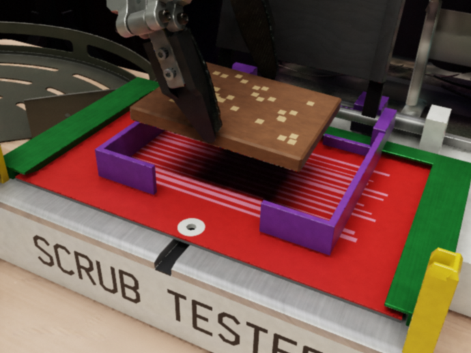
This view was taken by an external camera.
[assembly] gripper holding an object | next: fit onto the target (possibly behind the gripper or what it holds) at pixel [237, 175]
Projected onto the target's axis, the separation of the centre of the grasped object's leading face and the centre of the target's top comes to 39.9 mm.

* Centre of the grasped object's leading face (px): (240, 115)
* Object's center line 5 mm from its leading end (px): (241, 107)
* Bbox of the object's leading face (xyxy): [129, 71, 339, 174]
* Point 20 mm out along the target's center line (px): (238, 148)
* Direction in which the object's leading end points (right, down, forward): [-0.10, 0.83, 0.55]
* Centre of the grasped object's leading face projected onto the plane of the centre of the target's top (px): (239, 170)
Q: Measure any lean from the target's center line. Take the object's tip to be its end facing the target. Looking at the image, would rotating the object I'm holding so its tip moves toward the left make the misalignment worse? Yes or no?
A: Yes
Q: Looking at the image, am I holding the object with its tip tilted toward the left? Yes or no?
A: Yes
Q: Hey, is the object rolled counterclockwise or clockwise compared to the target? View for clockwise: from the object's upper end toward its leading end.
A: Counterclockwise
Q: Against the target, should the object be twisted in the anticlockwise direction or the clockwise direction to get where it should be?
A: clockwise
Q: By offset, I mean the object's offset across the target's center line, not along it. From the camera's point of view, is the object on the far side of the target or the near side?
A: The far side
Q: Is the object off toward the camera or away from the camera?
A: away from the camera
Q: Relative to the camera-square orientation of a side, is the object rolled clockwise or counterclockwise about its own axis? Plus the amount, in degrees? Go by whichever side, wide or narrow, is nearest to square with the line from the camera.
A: 21.6° clockwise
